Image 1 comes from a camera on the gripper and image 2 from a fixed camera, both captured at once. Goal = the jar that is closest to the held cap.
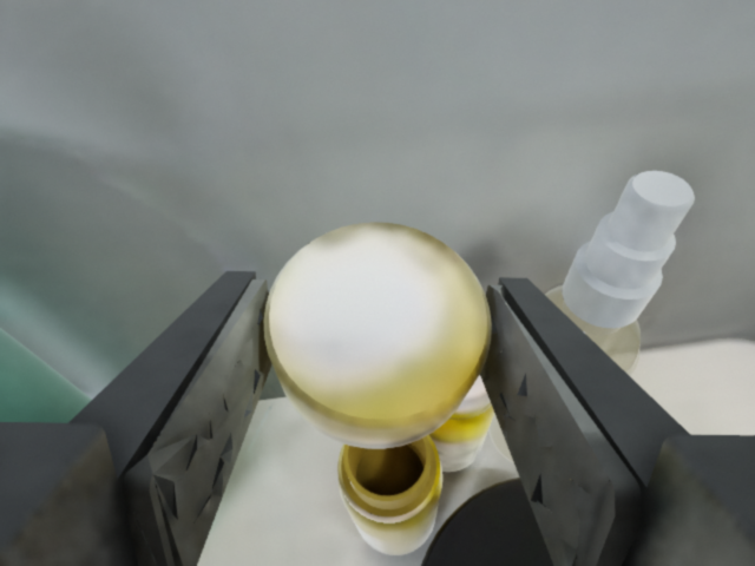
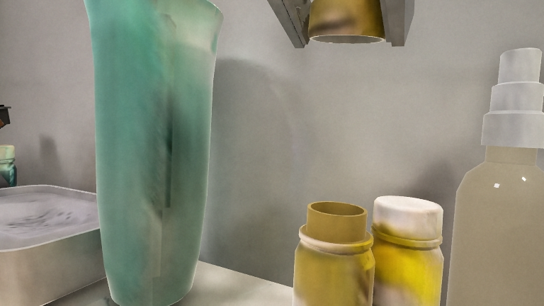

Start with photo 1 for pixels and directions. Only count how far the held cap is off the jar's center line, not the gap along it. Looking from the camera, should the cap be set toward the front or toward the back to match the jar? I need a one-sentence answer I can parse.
It should be set toward the back.
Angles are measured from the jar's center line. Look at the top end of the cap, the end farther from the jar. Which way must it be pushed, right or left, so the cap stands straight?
Left
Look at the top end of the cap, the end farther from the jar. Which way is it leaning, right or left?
Right
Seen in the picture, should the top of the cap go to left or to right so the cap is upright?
left
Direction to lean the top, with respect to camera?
Away from the camera.
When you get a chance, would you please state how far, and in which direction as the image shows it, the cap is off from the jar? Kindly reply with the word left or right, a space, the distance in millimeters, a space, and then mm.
right 1 mm
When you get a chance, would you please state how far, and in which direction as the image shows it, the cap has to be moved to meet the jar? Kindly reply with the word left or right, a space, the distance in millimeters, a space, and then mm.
left 1 mm
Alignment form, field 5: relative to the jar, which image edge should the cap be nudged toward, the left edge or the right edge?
Left edge
